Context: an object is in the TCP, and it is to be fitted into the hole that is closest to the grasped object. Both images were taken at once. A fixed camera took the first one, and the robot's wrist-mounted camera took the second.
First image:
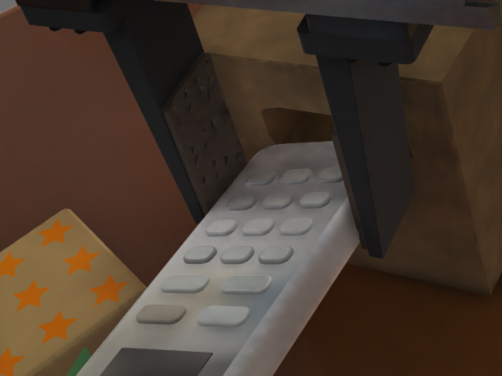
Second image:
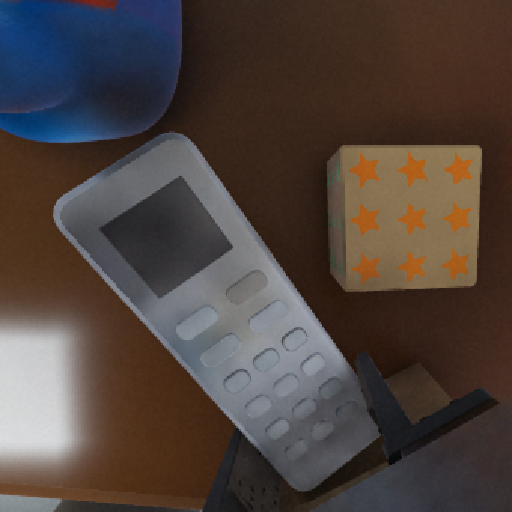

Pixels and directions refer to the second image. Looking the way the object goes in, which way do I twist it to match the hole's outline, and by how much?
Clockwise, 9.1°

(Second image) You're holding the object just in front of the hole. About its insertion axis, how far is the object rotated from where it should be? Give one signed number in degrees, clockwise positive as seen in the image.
-9.1°

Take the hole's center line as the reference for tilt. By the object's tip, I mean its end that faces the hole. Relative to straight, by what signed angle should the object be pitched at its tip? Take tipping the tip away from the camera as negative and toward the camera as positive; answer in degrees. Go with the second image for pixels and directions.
+10.3°

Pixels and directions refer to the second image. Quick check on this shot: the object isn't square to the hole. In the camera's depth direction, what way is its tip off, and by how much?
Away from the camera, 10.3°

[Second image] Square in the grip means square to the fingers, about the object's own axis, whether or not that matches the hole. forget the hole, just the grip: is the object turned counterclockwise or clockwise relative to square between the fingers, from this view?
counterclockwise

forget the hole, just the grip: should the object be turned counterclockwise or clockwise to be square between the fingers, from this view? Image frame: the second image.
clockwise

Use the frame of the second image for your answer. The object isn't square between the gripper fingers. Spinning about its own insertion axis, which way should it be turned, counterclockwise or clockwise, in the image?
clockwise

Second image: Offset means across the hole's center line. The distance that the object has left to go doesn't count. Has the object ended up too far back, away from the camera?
Yes

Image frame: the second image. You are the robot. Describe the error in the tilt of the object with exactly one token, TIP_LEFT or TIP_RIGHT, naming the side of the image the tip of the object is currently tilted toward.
TIP_RIGHT

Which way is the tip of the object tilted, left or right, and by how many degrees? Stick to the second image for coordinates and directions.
Right, 7.3 degrees
